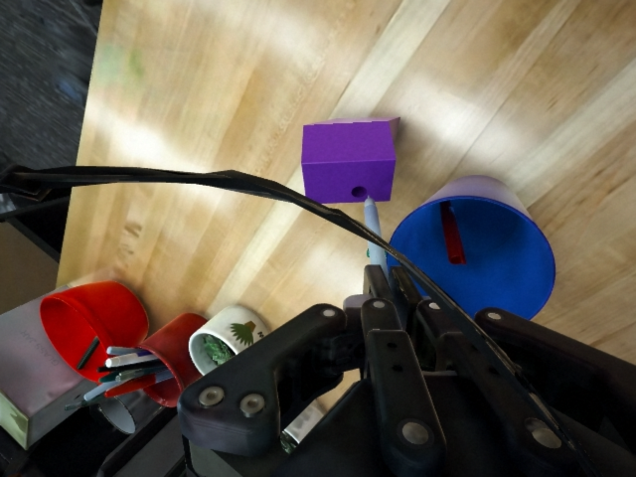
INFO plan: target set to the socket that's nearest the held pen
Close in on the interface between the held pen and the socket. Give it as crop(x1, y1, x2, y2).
crop(320, 150, 420, 250)
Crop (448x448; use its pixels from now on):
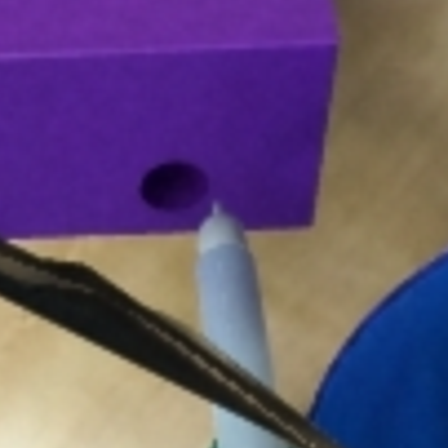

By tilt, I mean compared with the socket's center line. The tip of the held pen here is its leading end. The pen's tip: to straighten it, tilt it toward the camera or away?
Toward, by 7.2°.

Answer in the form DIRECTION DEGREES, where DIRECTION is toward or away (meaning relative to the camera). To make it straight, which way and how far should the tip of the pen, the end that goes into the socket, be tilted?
toward 7.2

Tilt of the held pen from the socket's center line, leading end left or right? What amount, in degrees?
left, 0.9°

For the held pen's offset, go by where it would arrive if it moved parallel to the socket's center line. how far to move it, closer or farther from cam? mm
farther, 2.8 mm

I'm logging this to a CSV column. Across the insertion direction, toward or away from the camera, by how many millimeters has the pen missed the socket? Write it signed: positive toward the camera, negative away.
2.8
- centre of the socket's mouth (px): (174, 186)
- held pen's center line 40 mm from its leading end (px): (245, 403)
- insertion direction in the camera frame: [0.01, -0.79, 0.61]
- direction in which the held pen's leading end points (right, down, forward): [0.02, -0.71, 0.71]
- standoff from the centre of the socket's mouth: 7.0 mm
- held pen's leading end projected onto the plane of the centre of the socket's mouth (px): (213, 168)
